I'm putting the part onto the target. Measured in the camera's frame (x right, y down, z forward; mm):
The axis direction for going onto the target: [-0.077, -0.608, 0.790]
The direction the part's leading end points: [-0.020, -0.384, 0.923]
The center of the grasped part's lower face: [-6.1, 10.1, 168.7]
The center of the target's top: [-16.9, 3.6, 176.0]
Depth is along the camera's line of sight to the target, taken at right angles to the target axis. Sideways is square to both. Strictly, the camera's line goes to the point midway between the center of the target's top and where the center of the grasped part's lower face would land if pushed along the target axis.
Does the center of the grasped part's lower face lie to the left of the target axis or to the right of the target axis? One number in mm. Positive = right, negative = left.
+10.0
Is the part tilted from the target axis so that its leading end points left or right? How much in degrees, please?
Right, 3 degrees
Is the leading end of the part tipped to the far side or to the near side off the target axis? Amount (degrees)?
Far side, 15 degrees
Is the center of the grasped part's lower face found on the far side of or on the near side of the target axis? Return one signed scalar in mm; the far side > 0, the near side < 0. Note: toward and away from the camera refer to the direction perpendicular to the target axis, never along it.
+0.6
